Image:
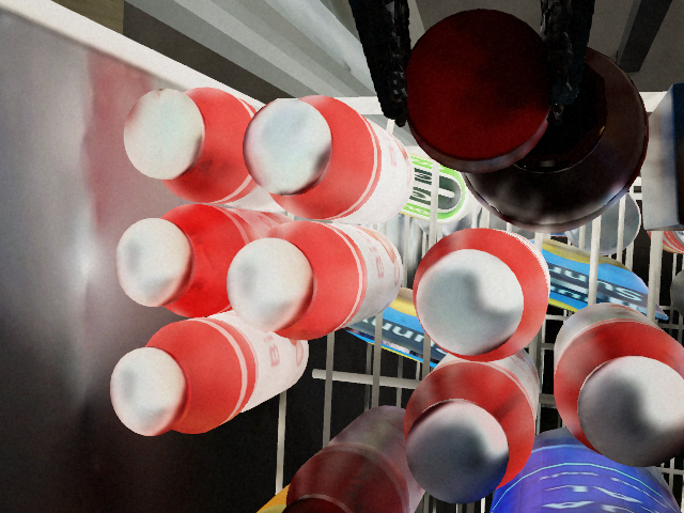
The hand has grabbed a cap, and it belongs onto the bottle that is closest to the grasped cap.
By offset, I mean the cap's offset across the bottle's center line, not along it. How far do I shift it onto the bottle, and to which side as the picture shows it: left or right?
14.0 mm to the right

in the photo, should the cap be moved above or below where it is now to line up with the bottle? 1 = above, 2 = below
2

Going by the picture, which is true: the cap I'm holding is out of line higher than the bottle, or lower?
higher

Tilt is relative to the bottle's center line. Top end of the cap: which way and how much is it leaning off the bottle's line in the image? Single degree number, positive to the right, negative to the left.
4.9°

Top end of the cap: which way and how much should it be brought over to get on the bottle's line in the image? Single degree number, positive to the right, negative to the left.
-4.9°

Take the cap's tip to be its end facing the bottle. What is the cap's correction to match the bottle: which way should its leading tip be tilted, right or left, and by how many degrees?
Right, 4.9 degrees
